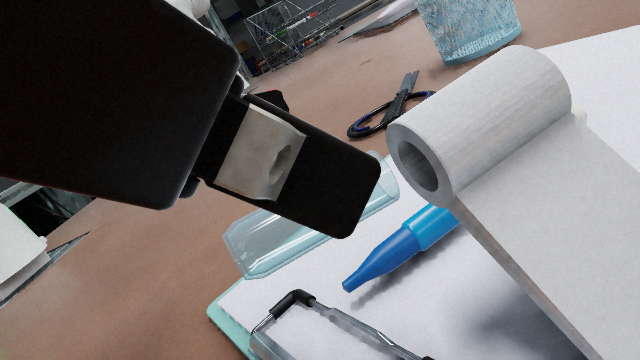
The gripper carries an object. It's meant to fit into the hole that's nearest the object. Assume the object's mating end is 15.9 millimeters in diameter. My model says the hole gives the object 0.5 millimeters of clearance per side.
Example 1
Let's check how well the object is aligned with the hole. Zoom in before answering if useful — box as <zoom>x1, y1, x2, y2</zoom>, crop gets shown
<zoom>140, 20, 460, 340</zoom>
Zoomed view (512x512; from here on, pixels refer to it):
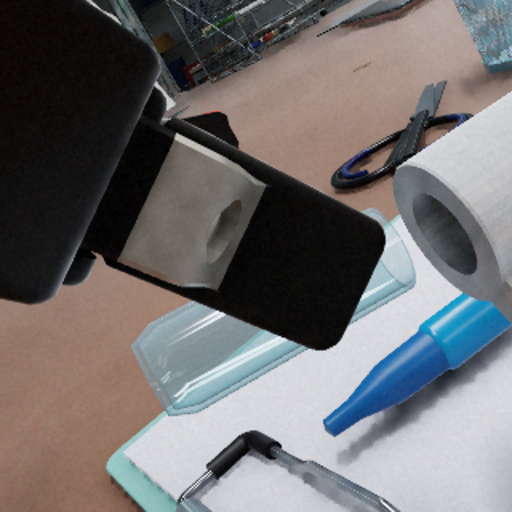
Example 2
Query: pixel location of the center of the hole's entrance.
(443, 234)
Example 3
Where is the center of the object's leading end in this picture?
(389, 248)
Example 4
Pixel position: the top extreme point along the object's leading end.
(366, 209)
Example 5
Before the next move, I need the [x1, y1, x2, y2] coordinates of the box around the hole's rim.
[412, 193, 477, 274]
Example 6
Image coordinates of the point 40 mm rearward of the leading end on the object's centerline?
(179, 364)
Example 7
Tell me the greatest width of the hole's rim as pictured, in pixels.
98 px
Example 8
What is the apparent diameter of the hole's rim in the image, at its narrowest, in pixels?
38 px
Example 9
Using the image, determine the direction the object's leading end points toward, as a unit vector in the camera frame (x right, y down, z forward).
[0.86, -0.46, 0.20]
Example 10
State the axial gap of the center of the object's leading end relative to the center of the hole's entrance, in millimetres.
9.9 mm
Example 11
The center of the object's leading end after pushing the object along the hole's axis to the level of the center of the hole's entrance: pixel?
(434, 217)
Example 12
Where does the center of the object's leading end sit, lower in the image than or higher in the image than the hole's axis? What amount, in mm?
higher, 3.3 mm
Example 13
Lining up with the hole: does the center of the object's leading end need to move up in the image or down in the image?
down
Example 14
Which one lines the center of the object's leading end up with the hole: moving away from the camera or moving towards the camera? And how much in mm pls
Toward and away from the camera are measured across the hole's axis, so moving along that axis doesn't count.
away, 0.9 mm
